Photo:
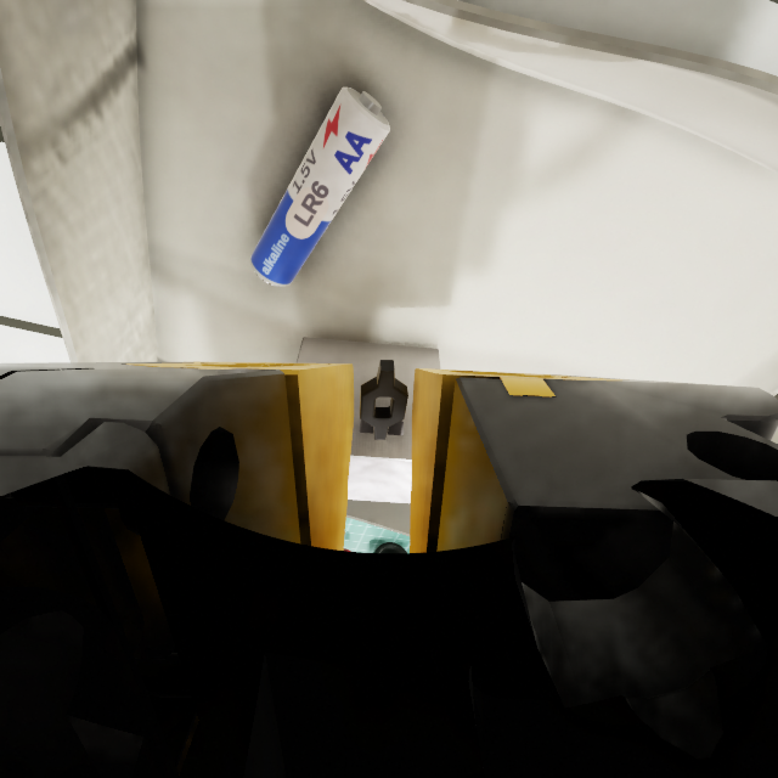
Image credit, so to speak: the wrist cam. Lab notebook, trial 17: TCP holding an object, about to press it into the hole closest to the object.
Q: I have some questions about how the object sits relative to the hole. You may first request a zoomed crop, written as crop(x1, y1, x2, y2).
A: crop(260, 330, 460, 530)
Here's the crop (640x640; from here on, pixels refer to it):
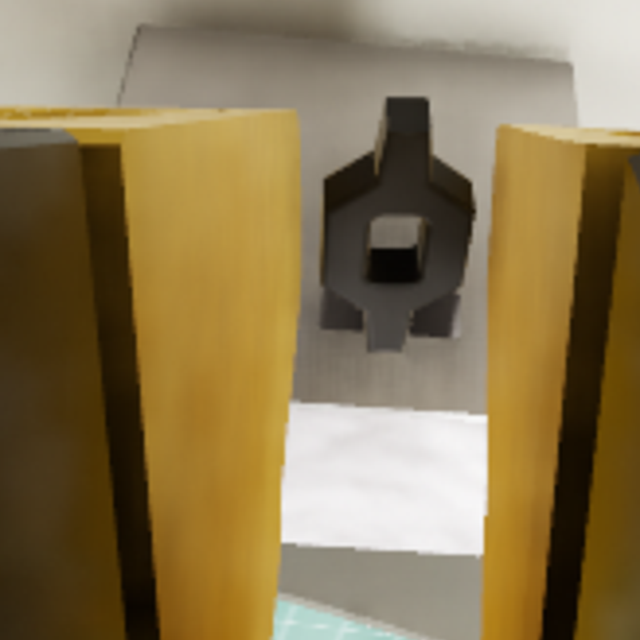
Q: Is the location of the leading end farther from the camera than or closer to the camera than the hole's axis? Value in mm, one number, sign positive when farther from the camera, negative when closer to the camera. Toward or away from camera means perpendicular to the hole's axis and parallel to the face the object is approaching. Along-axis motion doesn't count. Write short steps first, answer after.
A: Leading end at (383, 334), hole at (390, 310)
Gap along the axis ≈ 5.1 mm
Pushed straight in, it lands at (378, 373)
Its miss has a component of 64.2 px closer to the camera
Scale that way ≈ 9.05 px/mm
Offset = 64.2 / 9.05 = 7.1 mm
Answer: -7.1
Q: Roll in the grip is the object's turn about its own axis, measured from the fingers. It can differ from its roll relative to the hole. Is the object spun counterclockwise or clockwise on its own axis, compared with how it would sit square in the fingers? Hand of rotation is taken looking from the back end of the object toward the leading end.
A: Counterclockwise
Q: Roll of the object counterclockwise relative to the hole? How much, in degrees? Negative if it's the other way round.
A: 4
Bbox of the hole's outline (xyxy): [317, 281, 461, 339]
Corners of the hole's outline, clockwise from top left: (321, 281), (460, 292), (461, 339), (317, 328)
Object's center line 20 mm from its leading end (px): (403, 155)
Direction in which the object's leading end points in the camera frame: [-0.09, 0.72, 0.69]
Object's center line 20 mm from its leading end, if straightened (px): (407, 156)
